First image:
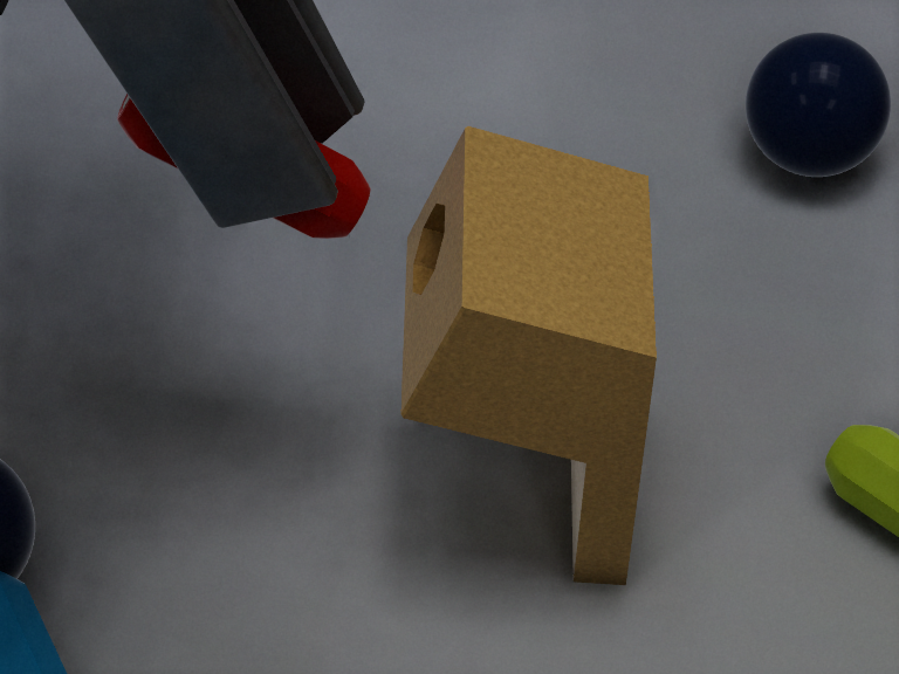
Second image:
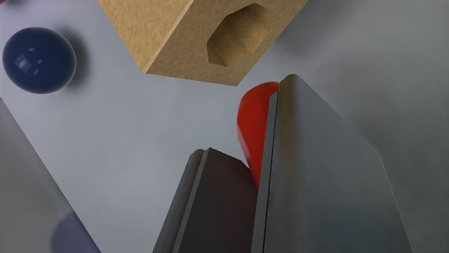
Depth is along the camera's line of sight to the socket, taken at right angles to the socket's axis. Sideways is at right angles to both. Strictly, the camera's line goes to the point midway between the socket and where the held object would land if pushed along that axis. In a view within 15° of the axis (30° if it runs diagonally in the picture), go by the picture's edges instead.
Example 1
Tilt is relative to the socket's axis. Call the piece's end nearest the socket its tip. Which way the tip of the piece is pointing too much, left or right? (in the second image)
It points too much to the right.
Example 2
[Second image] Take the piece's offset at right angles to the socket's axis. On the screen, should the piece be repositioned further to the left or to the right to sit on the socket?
It should be repositioned further to the right.
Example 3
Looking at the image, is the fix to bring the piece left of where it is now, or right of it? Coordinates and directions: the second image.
The fix is to bring it right.
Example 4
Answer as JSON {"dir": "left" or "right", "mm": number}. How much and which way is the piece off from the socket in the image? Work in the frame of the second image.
{"dir": "left", "mm": 5}
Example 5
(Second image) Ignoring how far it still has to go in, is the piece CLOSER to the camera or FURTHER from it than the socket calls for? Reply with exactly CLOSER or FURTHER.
FURTHER
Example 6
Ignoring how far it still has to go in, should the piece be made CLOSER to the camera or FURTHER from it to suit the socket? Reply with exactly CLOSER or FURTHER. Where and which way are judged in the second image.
CLOSER
